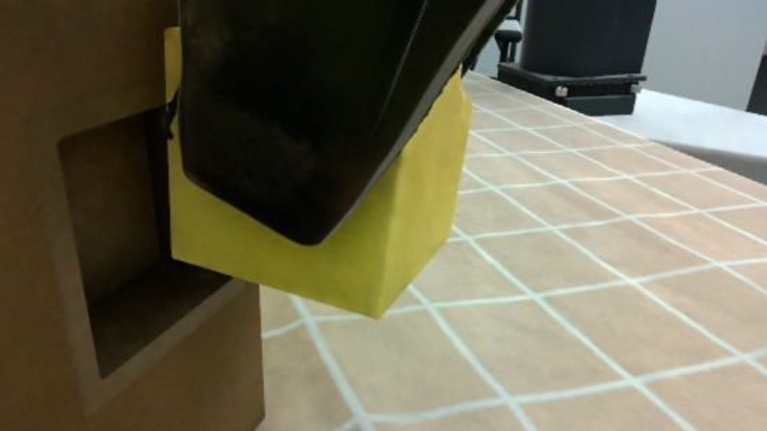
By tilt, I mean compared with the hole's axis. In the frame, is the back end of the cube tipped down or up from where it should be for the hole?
down
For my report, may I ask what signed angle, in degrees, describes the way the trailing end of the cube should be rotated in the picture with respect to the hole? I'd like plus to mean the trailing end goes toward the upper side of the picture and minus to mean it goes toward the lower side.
+4°
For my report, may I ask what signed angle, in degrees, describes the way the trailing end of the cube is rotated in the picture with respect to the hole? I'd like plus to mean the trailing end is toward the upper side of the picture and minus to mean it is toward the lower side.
-4°
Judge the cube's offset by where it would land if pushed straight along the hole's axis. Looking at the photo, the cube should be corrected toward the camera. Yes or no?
Yes
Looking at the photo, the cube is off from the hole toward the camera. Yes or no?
No
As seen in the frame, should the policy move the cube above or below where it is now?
Below
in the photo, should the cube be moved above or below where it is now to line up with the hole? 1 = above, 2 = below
2
